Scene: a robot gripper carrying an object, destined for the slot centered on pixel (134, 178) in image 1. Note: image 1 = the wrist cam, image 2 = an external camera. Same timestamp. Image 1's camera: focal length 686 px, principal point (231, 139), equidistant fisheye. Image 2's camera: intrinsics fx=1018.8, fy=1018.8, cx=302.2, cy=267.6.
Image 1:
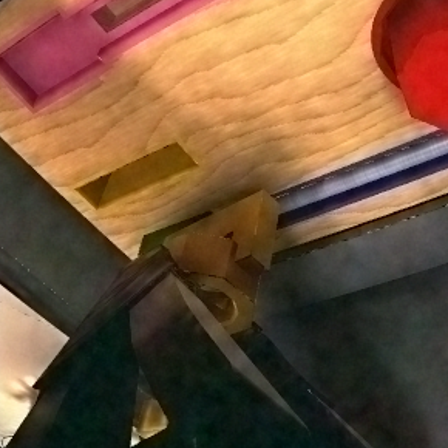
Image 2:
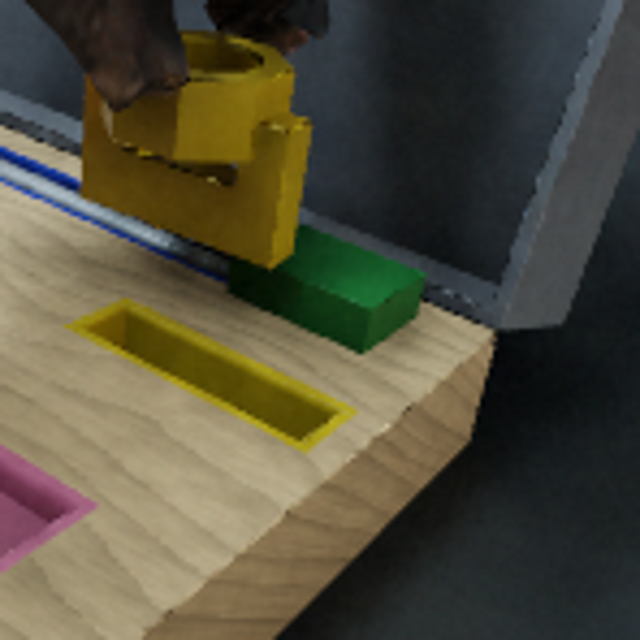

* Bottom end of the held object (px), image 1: (220, 221)
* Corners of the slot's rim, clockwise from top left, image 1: (76, 189), (176, 142), (198, 166), (97, 209)
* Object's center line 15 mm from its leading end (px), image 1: (209, 265)
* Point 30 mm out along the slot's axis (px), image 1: (104, 261)
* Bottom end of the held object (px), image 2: (183, 226)
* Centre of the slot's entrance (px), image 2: (206, 367)
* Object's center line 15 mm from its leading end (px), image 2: (192, 136)
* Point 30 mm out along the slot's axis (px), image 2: (232, 167)
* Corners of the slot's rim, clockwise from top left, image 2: (81, 326), (126, 305), (339, 410), (301, 440)
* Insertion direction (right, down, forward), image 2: [-0.15, 0.89, 0.43]
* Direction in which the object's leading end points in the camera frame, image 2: [-0.14, 0.88, 0.44]
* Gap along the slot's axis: 9.9 mm
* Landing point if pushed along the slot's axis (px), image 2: (177, 281)
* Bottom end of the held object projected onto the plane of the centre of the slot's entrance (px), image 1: (226, 195)
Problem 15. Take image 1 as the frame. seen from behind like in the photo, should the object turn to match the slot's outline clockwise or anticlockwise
clockwise
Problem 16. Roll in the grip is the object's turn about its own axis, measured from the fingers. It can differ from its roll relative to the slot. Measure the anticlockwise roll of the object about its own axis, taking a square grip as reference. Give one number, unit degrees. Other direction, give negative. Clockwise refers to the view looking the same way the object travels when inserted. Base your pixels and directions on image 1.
5
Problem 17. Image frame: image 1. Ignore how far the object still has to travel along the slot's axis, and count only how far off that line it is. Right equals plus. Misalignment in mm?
25.8 mm
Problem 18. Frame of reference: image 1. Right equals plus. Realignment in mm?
-25.8 mm
